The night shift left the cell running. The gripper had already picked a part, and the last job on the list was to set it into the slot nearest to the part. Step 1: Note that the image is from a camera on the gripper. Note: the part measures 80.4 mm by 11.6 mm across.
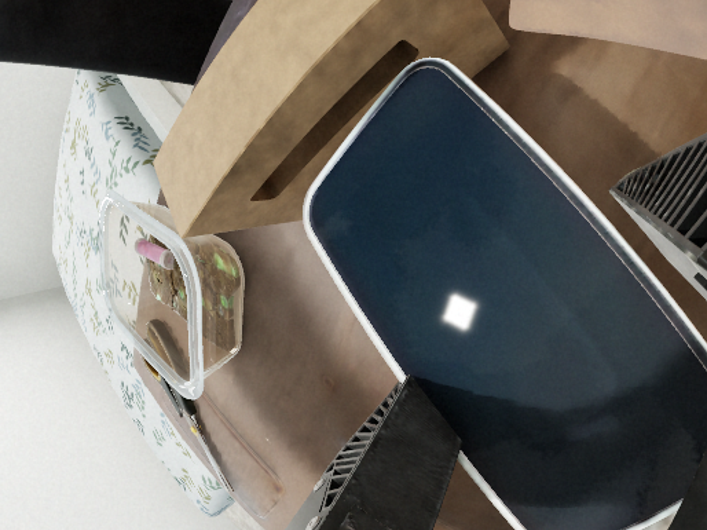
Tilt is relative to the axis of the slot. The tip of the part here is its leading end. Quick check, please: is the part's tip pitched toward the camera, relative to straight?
No
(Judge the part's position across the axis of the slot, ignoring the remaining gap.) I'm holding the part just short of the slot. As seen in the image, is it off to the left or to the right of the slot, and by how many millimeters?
To the right, 9 mm
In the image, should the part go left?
Yes
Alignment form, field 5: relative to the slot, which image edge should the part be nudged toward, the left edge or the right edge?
Left edge
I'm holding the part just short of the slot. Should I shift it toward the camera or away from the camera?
I should shift it toward the camera.
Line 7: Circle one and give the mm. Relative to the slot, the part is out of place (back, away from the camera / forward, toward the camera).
Back, away from the camera, 5 mm
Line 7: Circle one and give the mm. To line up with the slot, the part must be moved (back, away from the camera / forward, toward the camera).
Forward, toward the camera, 5 mm
